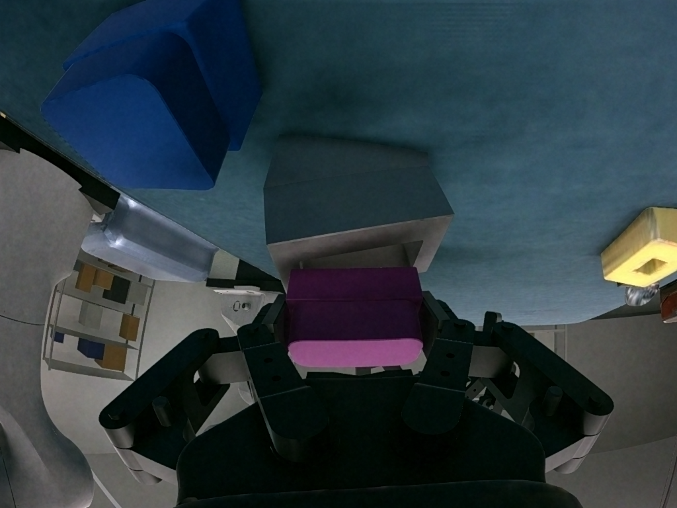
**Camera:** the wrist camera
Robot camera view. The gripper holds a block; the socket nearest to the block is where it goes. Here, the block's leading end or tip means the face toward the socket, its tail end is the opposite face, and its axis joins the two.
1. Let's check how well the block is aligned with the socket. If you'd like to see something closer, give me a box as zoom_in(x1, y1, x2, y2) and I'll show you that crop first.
zoom_in(210, 200, 490, 480)
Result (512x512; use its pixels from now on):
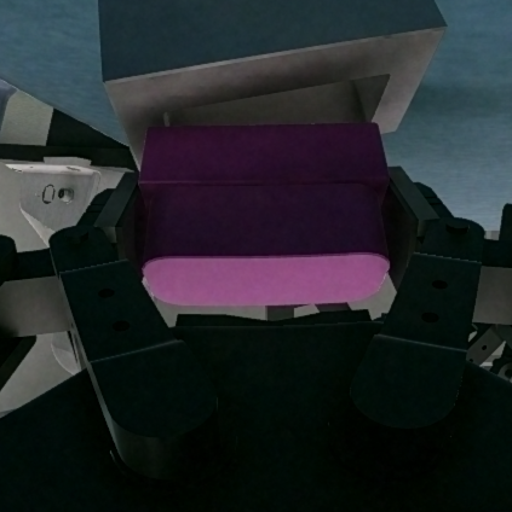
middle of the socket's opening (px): [277, 121]
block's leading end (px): [262, 160]
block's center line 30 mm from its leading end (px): [265, 252]
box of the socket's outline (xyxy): [161, 72, 391, 163]
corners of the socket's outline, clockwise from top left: [161, 112], [391, 72], [368, 128], [175, 163]
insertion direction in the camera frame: [-0.19, -0.84, 0.51]
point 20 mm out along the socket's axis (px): [294, 183]
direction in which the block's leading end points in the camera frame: [0.01, -0.71, 0.71]
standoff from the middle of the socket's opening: 10 mm
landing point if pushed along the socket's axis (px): [255, 128]
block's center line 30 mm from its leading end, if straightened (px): [286, 260]
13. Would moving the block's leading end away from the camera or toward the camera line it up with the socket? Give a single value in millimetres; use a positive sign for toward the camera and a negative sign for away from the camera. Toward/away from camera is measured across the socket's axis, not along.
+1
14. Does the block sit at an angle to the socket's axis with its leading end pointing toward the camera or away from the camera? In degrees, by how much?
away, 16 deg
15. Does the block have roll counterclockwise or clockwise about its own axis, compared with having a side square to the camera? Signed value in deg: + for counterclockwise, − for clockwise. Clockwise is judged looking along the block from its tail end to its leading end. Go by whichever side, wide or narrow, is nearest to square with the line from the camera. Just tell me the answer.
-1
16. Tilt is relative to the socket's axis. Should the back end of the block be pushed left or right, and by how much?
Right, 9°
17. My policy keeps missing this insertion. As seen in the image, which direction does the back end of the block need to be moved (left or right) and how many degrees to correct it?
Right, 9 degrees
